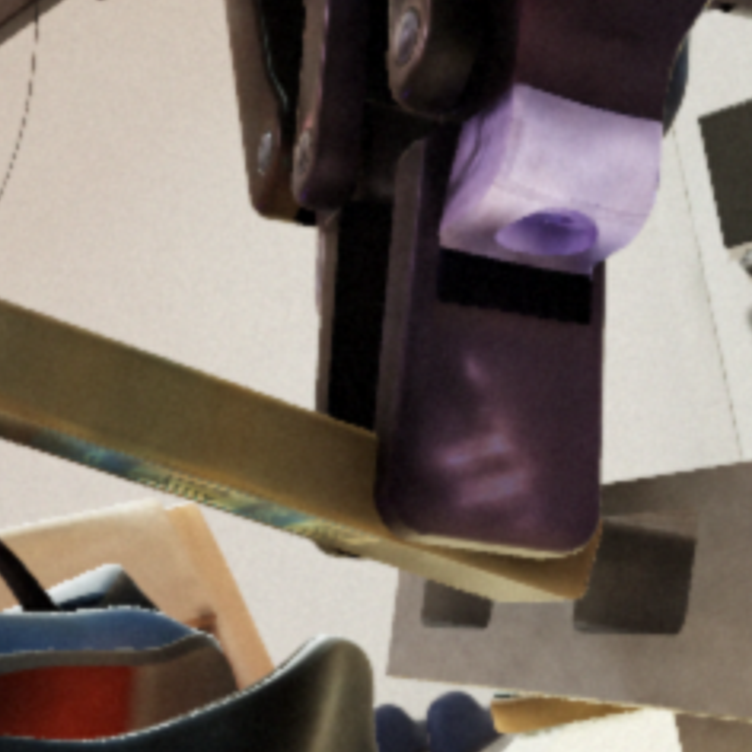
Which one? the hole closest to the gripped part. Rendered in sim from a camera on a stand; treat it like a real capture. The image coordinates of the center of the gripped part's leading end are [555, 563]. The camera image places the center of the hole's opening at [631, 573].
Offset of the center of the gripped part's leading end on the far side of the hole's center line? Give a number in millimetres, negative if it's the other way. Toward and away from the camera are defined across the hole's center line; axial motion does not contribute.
3.3
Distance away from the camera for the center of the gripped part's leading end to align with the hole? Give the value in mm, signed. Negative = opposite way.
-3.3
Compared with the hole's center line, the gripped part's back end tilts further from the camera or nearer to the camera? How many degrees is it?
2.1 deg further
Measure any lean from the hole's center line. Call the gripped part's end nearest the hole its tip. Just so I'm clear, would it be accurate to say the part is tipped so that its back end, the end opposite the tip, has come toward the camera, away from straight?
No
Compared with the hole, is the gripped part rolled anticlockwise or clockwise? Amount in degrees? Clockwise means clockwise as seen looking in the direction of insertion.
0.5 deg anticlockwise
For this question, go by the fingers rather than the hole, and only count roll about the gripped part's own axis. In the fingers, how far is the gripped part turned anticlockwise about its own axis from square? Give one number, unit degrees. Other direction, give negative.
-0.8
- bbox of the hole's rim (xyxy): [570, 506, 701, 635]
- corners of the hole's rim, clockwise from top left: [585, 519], [701, 506], [683, 635], [570, 632]
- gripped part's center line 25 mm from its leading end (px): [348, 492]
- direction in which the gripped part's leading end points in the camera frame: [0.91, 0.25, 0.35]
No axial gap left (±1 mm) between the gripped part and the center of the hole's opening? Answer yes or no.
no
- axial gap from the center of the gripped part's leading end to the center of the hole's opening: 7.6 mm
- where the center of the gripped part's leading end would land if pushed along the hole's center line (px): [615, 573]
